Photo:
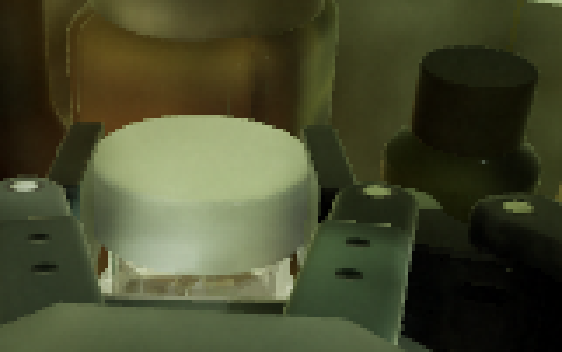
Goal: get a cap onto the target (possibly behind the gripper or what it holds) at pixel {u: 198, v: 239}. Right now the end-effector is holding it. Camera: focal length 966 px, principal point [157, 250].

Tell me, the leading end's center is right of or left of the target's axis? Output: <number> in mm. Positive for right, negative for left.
0
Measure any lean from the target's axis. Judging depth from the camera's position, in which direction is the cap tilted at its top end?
Away from the camera's position
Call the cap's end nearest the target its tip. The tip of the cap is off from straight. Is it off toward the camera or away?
toward
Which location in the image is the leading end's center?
[200, 222]
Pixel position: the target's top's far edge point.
[199, 193]
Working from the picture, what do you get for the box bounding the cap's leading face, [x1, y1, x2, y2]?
[91, 177, 308, 276]
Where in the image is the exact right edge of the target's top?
[291, 241]
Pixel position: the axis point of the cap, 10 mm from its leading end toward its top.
[201, 172]
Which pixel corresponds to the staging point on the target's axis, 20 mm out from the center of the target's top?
[200, 144]
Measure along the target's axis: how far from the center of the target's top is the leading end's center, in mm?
4 mm
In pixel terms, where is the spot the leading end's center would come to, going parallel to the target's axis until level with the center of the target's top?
[199, 240]
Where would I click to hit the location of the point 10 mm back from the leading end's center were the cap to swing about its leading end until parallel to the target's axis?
[201, 174]
